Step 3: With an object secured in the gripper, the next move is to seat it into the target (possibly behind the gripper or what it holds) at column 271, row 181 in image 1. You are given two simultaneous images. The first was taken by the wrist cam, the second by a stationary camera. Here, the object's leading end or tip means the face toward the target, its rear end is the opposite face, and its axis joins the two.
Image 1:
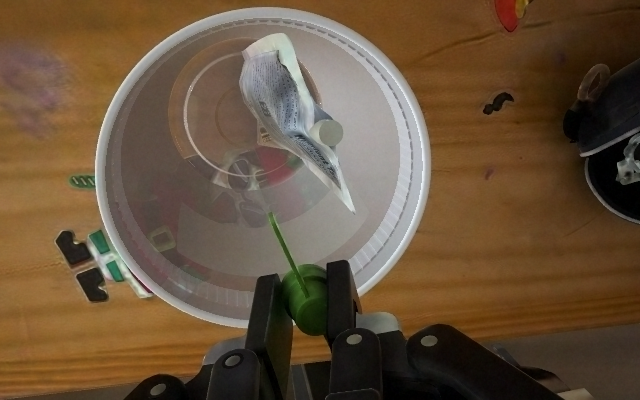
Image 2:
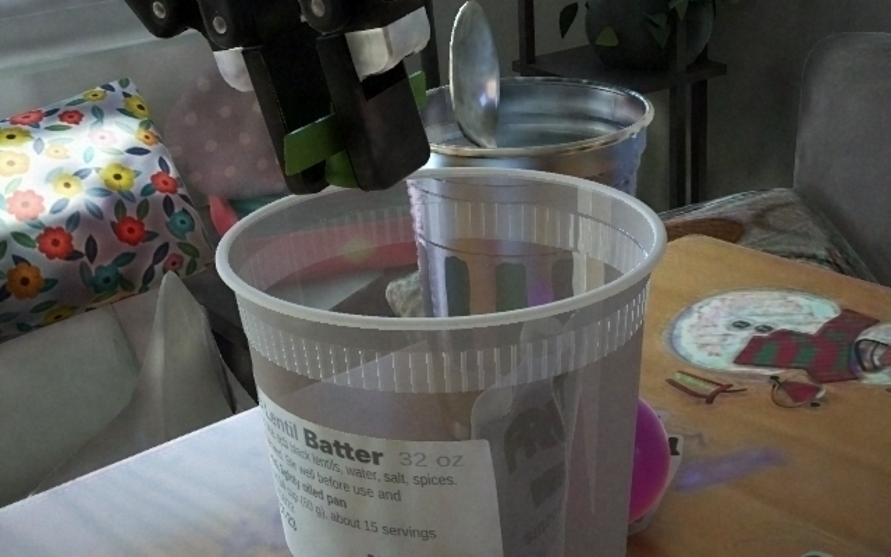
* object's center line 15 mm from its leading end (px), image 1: [314, 309]
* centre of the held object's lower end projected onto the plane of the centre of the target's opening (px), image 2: [369, 274]
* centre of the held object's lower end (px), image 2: [362, 177]
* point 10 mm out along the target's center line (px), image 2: [438, 199]
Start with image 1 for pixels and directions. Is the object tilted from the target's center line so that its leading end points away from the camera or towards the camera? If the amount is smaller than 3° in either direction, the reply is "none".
none
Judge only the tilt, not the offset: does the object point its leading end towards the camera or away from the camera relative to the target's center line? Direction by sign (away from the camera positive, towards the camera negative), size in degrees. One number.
1.3
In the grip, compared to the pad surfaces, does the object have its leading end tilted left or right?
left
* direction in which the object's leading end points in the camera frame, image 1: [-0.16, -0.27, 0.95]
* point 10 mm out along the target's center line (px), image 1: [274, 189]
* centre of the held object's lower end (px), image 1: [307, 289]
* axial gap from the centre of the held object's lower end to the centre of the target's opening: 25.0 mm
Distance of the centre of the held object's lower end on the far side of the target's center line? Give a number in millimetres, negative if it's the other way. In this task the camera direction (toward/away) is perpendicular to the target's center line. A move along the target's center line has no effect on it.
31.1
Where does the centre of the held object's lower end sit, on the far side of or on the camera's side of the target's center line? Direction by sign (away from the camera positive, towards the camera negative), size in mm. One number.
31.1
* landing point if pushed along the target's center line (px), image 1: [296, 259]
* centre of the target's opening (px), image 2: [440, 235]
